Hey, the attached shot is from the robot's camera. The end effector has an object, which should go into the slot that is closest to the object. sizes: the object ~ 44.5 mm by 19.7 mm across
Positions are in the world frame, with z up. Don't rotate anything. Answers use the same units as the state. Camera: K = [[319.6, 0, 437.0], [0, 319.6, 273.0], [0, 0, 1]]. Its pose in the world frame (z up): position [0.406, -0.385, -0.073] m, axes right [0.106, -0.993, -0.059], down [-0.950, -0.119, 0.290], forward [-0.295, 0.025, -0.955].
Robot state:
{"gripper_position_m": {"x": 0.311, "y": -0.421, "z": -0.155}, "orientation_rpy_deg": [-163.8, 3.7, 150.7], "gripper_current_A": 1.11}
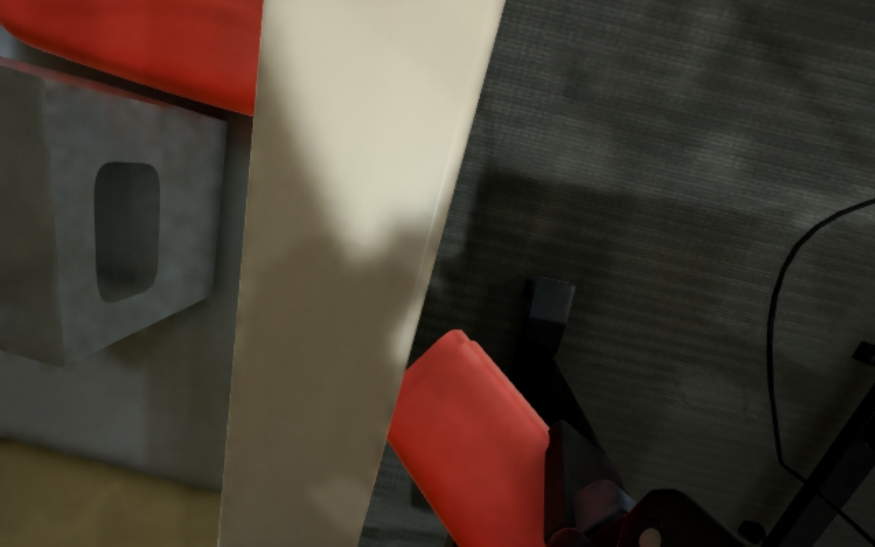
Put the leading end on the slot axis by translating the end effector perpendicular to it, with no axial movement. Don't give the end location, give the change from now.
{"x": 0.020, "y": -0.004, "z": 0.004}

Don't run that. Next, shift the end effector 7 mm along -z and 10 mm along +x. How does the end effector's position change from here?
{"x": 0.010, "y": 0.000, "z": -0.007}
